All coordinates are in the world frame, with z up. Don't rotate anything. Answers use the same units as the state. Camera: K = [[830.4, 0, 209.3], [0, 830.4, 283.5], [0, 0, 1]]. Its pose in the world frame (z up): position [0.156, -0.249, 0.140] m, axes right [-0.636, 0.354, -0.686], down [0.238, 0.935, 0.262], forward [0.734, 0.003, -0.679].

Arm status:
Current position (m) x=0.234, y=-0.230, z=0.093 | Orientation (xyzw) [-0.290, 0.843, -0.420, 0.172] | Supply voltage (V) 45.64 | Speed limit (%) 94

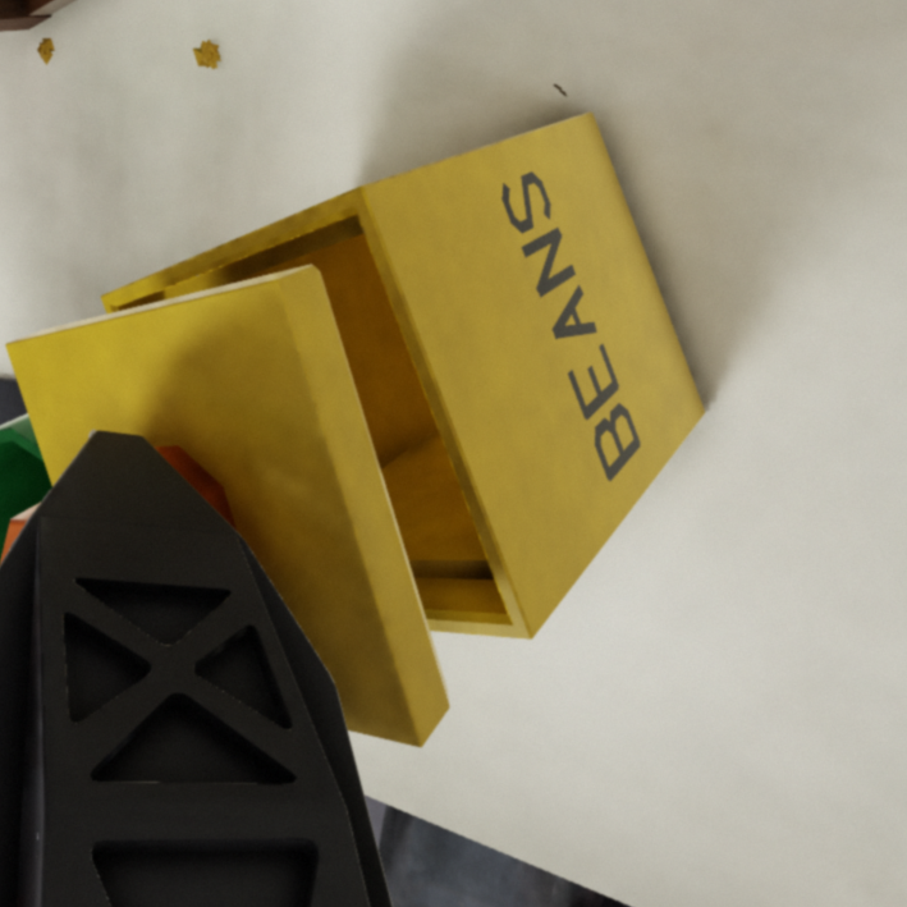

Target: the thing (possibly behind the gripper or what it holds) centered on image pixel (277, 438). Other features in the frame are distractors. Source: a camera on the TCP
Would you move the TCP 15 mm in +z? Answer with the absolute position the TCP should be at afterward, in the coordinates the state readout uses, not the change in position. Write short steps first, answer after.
Now at x=0.234, y=-0.230, z=0.093
Move by x=0.000, y=0.000, z=0.015
x: 0.234 + 0.000 = 0.234
y: -0.230 + 0.000 = -0.230
z: 0.093 + 0.015 = 0.108
Answer: x=0.234, y=-0.230, z=0.108
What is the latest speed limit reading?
94%
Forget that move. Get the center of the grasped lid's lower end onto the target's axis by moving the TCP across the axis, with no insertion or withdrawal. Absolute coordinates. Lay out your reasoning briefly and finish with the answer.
Now at x=0.234, y=-0.230, z=0.093
Move by x=0.003, y=-0.001, z=0.000
x: 0.234 + 0.003 = 0.237
y: -0.230 - 0.001 = -0.231
z: 0.093 + 0.000 = 0.093
Answer: x=0.237, y=-0.231, z=0.093
